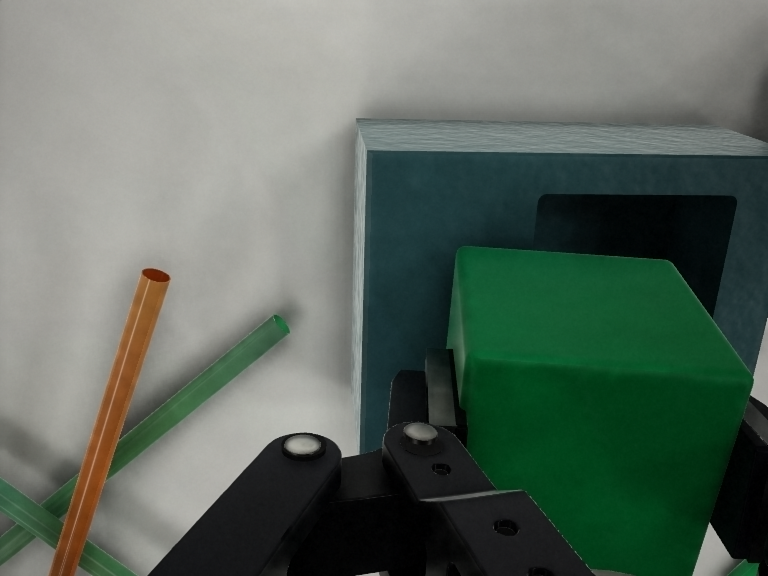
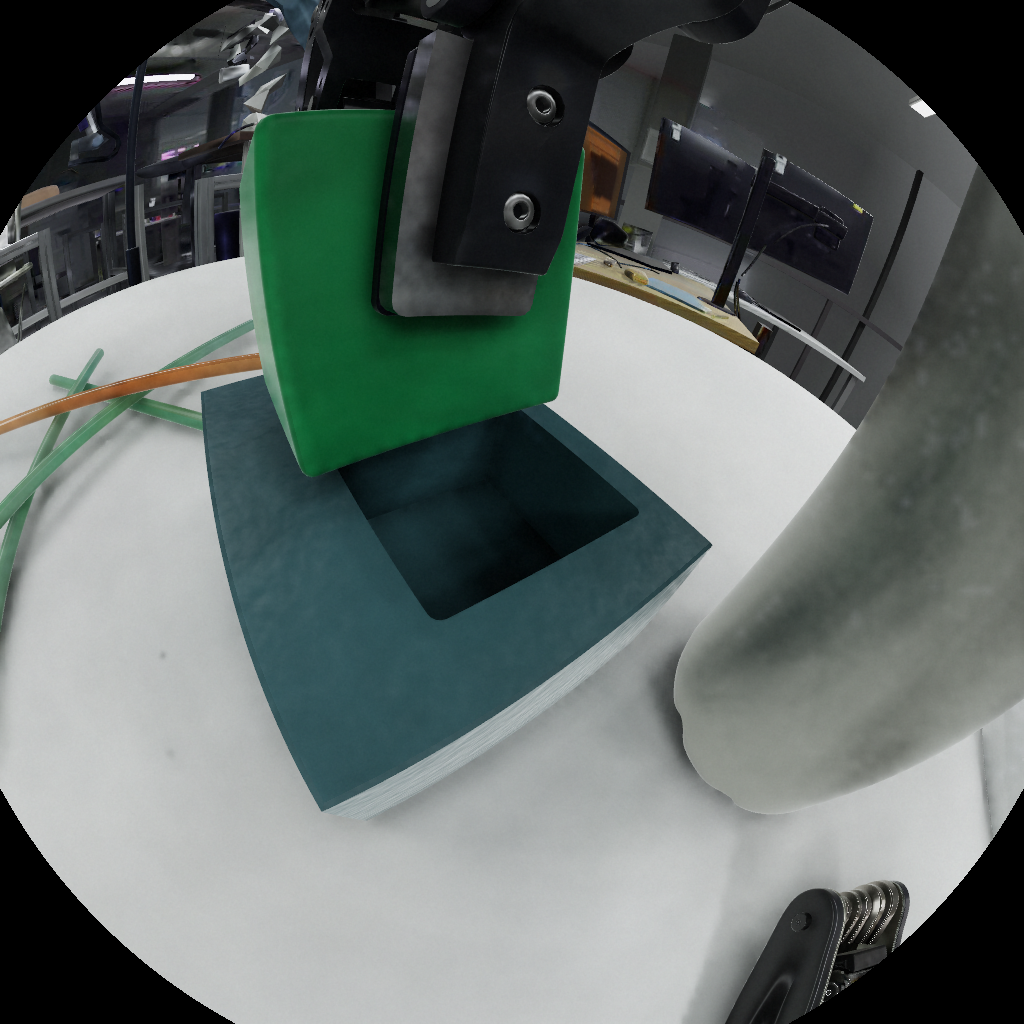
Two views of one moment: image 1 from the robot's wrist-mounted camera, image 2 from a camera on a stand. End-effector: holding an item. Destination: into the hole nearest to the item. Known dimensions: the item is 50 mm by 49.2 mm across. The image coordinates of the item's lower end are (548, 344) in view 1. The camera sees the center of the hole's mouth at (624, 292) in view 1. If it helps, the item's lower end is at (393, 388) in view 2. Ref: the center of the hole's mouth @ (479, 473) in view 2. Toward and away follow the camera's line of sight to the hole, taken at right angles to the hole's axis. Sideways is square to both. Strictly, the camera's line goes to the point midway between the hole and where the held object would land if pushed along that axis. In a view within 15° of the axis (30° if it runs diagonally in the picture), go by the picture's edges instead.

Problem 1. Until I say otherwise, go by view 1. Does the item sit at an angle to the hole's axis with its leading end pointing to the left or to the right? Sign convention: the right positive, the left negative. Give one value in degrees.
9
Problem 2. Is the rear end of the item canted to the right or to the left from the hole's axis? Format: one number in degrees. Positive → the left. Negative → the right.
9
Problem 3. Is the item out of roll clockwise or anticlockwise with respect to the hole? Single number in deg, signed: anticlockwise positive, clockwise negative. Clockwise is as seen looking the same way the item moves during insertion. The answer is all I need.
-1
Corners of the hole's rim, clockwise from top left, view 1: (538, 193), (738, 195), (699, 379), (517, 382)
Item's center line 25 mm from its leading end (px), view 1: (565, 404)
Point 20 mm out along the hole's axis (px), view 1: (657, 325)
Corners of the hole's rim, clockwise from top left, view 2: (320, 438), (504, 396), (642, 512), (434, 624)
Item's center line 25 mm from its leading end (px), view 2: (386, 271)
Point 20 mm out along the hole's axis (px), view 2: (497, 386)
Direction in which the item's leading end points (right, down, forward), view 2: [-0.06, 0.76, 0.65]
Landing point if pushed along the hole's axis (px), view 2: (392, 428)
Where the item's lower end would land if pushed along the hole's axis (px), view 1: (536, 326)
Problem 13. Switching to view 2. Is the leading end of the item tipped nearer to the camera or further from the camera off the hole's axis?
Nearer
